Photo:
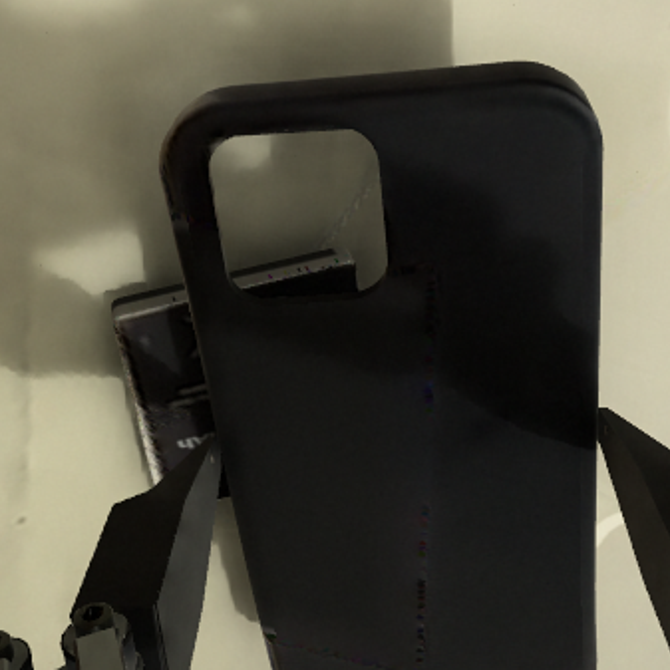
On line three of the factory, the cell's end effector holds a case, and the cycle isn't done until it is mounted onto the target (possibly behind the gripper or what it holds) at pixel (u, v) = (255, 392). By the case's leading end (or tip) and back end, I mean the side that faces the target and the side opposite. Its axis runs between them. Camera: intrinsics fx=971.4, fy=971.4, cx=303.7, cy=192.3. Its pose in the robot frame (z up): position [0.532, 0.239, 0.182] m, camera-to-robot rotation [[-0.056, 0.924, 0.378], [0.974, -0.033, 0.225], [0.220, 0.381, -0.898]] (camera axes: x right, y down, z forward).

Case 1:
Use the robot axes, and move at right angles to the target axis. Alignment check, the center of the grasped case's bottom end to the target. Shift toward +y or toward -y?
-y
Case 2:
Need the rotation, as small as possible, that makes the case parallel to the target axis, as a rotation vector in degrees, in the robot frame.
[-15, -7, 0]
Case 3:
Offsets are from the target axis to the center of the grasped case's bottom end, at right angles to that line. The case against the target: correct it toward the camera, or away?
toward the camera
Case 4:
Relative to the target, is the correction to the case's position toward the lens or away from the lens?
Toward the lens
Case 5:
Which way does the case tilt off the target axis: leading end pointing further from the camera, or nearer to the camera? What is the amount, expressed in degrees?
1° nearer
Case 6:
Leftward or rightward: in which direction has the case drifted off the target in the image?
Rightward
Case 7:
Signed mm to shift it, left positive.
27 mm
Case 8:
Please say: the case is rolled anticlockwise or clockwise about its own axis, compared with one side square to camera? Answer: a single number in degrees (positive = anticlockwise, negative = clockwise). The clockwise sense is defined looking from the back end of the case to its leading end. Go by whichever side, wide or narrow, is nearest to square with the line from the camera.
+2
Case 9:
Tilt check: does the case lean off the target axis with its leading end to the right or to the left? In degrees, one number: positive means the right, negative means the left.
+16
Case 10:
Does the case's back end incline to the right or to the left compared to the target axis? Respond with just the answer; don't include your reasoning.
Left
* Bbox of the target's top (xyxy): [107, 258, 382, 518]
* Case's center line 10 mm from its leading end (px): x=408, y=459
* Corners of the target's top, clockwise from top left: x=107, y=316, x=356, y=258, x=382, y=459, x=160, y=518
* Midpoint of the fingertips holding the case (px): x=406, y=430
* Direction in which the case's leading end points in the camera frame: [0.05, -0.48, 0.87]
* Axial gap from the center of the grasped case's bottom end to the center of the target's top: 17 mm
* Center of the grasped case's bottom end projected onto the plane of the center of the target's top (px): x=382, y=378
